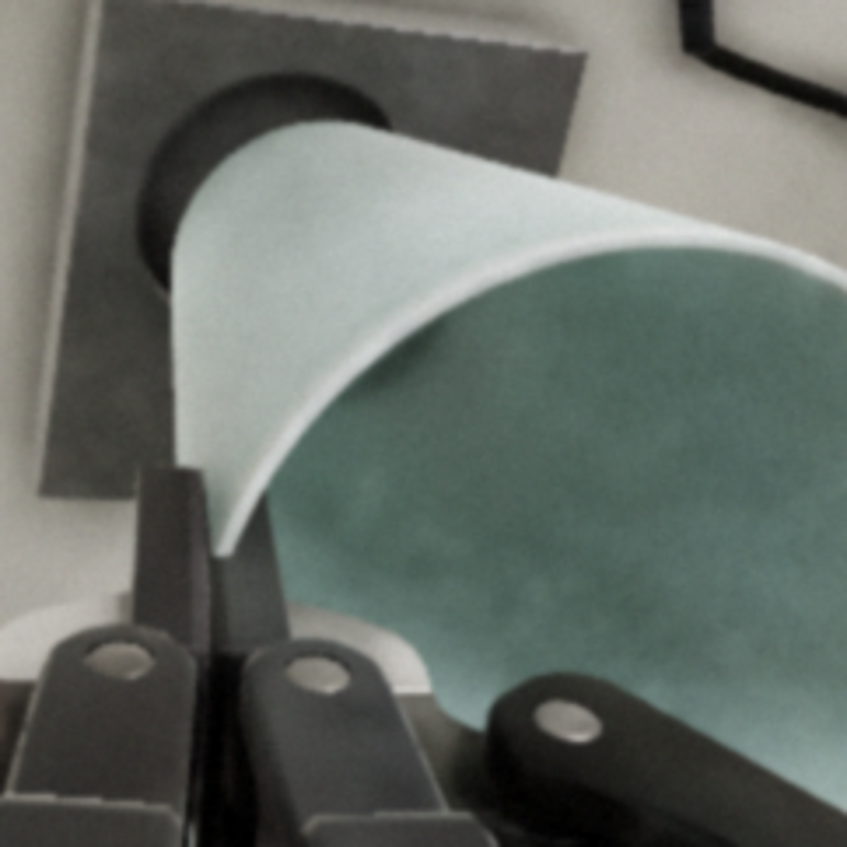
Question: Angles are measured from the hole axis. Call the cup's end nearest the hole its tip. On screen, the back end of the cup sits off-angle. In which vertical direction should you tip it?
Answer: Down
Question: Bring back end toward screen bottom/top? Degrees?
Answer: Toward screen bottom, 4.8°
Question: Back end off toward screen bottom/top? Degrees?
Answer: Toward screen top, 4.8°
